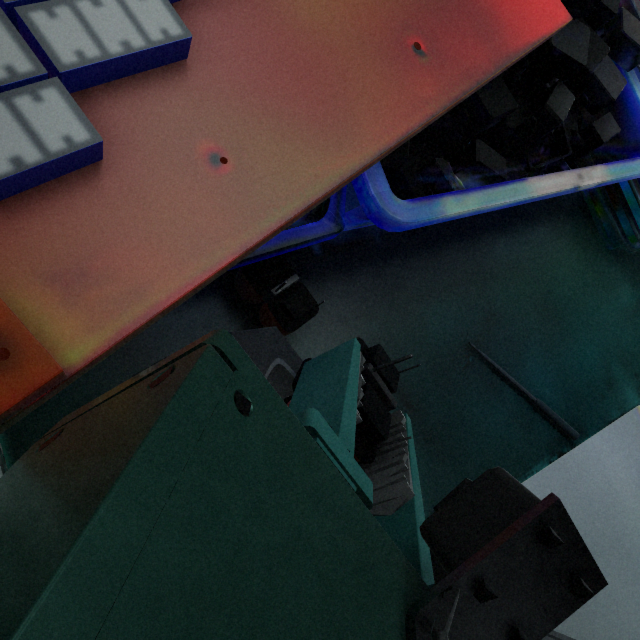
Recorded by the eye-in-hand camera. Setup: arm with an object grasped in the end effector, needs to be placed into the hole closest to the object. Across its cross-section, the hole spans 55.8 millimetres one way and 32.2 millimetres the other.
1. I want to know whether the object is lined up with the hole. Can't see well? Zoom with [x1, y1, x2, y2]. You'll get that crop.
[190, 320, 470, 600]
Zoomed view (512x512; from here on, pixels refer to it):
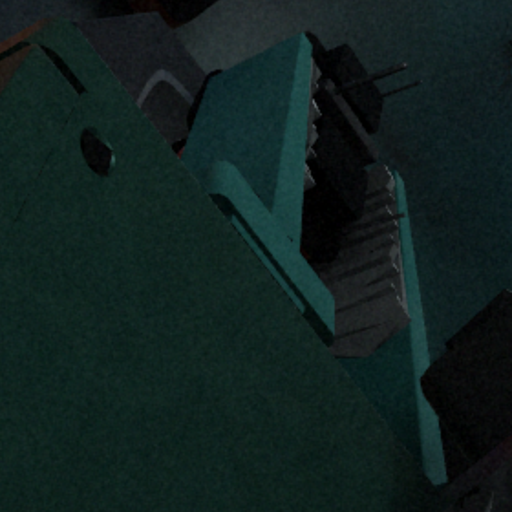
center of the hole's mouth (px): x=165, y=183
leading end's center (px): x=215, y=173
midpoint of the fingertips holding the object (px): x=307, y=133
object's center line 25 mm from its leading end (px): x=302, y=142
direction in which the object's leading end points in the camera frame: [-0.79, 0.38, 0.48]
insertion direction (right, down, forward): [-0.80, 0.39, 0.46]

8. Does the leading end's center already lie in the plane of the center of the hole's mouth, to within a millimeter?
no
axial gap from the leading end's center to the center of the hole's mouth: 12.7 mm
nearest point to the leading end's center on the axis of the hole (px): x=206, y=168
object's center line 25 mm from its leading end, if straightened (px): x=303, y=140
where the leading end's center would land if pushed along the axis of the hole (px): x=174, y=188

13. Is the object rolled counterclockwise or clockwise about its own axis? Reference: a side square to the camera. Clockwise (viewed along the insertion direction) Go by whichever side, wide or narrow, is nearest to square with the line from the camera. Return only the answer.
counterclockwise

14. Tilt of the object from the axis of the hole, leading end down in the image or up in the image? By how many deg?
1° up

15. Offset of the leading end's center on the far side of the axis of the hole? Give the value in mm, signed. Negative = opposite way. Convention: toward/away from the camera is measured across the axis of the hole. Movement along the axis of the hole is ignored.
3.0

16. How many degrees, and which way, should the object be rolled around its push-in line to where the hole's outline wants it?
2° counterclockwise.

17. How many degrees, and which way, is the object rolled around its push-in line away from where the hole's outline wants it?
2° clockwise.
